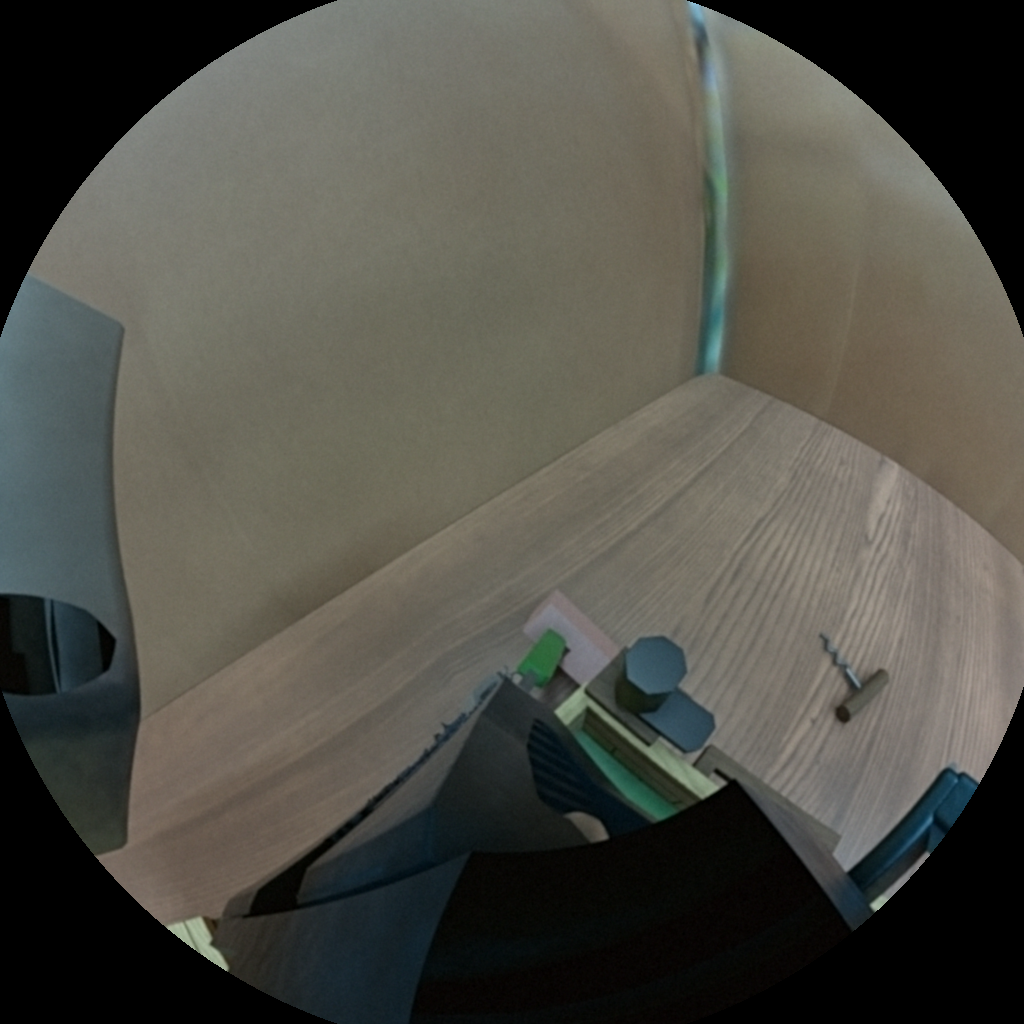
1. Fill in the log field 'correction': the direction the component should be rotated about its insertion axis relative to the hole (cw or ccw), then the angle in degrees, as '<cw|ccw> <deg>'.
cw 7
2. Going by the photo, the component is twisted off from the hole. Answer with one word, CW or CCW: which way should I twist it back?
CW
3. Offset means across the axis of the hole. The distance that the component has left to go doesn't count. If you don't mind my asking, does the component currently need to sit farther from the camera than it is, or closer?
farther
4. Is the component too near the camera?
Yes
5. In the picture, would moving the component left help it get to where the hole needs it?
No
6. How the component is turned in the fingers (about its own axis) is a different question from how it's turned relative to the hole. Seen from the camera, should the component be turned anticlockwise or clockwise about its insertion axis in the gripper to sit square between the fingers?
Clockwise
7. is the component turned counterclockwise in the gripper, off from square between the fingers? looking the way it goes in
yes
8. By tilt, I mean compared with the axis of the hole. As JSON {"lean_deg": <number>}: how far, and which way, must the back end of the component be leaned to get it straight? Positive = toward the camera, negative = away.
{"lean_deg": -3}
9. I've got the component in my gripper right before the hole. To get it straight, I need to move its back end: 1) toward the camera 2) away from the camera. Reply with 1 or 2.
2
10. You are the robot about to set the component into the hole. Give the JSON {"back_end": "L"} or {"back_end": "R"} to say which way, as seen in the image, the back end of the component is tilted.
{"back_end": "L"}
